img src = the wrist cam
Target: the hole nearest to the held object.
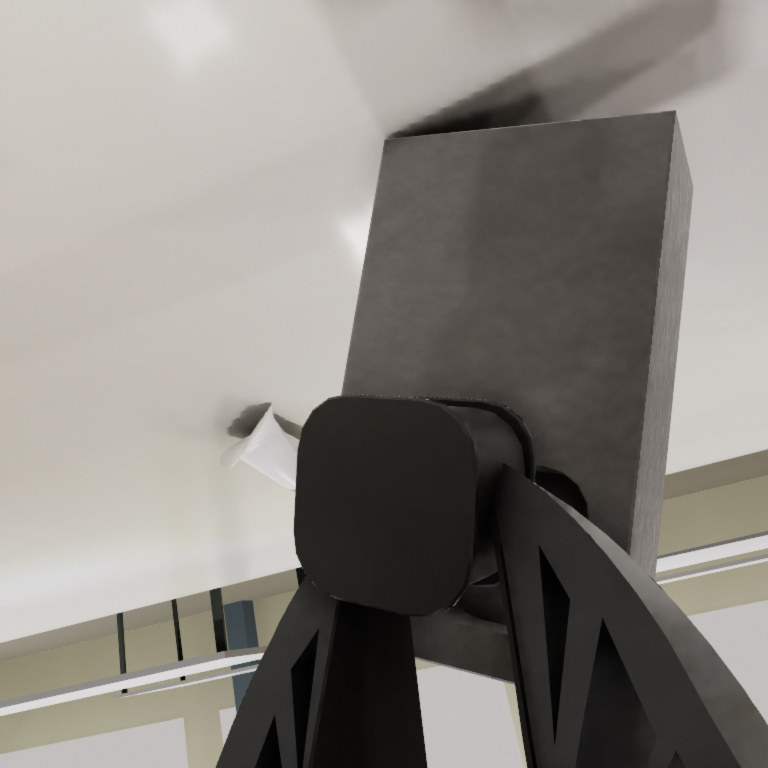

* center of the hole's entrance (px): (500, 544)
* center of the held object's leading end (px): (452, 487)
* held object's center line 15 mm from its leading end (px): (401, 497)
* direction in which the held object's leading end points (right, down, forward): [0.53, 0.03, 0.85]
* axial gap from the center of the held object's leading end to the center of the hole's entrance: 28.4 mm
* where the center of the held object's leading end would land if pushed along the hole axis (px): (510, 503)
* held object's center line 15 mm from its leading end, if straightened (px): (410, 476)
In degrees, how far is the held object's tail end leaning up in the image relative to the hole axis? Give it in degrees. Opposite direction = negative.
-11.2
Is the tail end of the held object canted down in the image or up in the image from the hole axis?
down
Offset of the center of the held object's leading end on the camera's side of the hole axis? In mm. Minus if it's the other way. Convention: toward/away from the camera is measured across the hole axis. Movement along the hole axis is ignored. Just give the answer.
0.5
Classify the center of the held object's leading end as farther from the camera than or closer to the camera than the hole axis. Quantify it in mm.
0.5 mm closer
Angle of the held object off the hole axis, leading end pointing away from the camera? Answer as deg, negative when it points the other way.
-3.7
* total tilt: 11.8°
